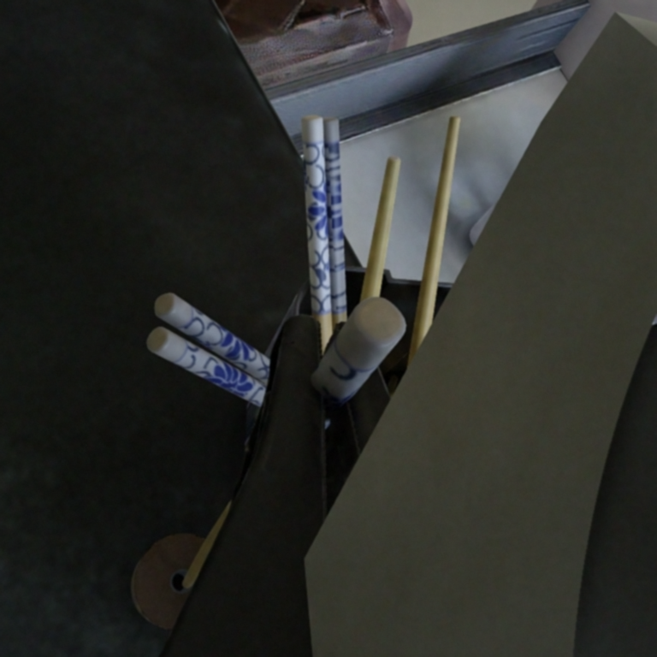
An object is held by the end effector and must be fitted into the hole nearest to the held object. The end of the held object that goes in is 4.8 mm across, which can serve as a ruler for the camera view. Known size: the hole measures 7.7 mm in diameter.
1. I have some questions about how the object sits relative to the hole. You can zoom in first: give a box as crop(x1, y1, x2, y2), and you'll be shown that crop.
crop(140, 540, 240, 640)
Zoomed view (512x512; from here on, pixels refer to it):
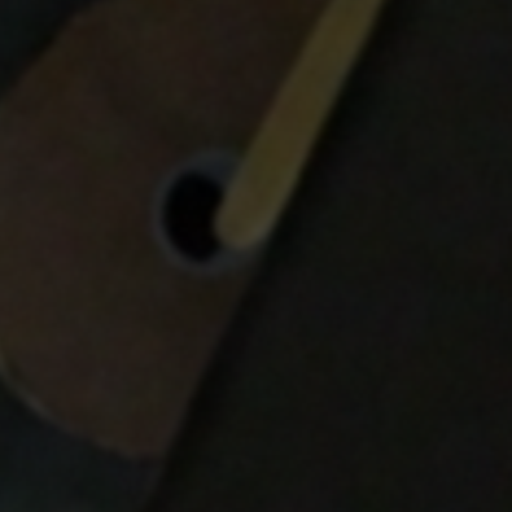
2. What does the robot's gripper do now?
Swing the object's rear end 6° toward the bottom of the picture, pivoting on its leading end. Move the object 1.7 mm to the left and 1.0 mm toward the top of the picture. Then push it straight in.
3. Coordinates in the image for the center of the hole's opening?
(212, 211)
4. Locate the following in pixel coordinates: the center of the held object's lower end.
(237, 224)
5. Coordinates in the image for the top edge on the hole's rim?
(215, 159)
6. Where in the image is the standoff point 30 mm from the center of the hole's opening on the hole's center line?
(248, 201)
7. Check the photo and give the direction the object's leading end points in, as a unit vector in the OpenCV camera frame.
[-0.25, 0.42, 0.87]
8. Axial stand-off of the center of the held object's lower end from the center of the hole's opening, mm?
Hard to tell when looking along the axis: roughly 0 to 11 mm. A side view would help.
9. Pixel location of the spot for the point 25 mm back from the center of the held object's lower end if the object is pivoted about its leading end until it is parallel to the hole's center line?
(269, 217)
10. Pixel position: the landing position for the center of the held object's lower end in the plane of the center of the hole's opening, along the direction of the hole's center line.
(234, 225)
